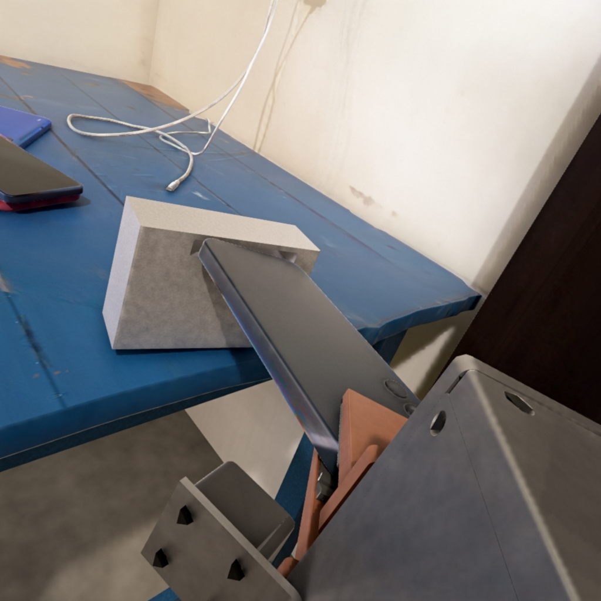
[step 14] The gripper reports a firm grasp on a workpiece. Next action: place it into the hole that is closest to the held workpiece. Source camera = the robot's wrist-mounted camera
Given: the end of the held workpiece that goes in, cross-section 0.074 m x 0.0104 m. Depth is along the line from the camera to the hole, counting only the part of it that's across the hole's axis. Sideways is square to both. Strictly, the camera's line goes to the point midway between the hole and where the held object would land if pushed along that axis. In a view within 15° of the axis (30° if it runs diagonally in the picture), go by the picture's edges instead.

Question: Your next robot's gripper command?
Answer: Twist the workpiece 8° counterclockwise, as seen from its tail end. Then push it straight in.

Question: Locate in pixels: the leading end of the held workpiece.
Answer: (248, 255)

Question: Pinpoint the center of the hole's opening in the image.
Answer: (247, 254)

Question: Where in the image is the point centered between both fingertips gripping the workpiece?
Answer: (361, 429)

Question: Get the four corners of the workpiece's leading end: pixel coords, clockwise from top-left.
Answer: (208, 236), (290, 259), (283, 272), (201, 251)

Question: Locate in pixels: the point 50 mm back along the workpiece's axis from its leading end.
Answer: (282, 299)

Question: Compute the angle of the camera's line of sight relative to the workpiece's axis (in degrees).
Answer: 38°

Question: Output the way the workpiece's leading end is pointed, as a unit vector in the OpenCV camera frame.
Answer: [-0.46, -0.56, 0.69]

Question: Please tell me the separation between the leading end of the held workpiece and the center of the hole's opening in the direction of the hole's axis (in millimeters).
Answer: 2.5 mm

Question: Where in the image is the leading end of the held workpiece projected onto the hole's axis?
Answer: (248, 256)

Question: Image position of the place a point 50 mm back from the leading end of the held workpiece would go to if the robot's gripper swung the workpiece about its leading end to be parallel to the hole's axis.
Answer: (282, 299)

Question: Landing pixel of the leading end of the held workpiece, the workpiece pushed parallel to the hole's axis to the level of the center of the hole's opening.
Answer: (246, 253)
